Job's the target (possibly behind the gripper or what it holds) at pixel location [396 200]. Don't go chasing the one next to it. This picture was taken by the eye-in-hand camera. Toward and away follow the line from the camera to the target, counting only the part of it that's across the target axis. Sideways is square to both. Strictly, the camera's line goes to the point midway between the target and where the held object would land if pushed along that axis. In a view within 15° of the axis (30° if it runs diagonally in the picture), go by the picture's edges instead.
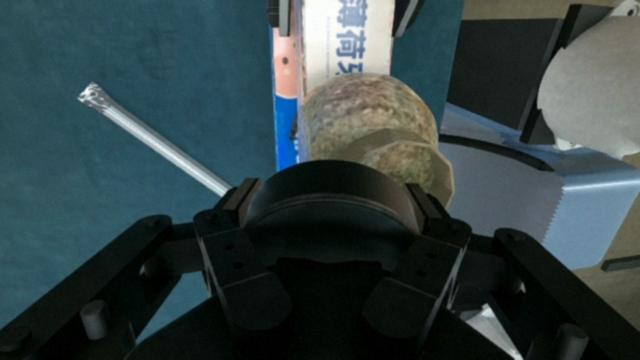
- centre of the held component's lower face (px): (330, 224)
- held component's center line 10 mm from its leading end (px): (329, 243)
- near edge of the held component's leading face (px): (286, 165)
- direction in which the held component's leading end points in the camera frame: [0.05, -0.63, 0.78]
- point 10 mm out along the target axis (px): (405, 211)
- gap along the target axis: 13.7 mm
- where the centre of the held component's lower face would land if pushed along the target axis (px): (323, 206)
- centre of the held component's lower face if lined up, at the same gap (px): (409, 216)
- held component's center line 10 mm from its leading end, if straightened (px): (335, 239)
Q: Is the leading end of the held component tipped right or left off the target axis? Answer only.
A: right
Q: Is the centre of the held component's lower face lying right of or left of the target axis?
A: left
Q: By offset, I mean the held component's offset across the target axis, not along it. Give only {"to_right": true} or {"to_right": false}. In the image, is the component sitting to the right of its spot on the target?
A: {"to_right": false}
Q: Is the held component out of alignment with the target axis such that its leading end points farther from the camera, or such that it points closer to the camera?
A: closer
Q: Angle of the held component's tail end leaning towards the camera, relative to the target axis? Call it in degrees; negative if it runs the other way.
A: -4
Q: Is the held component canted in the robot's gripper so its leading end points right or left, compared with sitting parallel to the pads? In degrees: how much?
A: 0°
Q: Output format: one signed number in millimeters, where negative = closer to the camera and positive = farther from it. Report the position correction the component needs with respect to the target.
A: 17.1
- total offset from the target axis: 34.4 mm
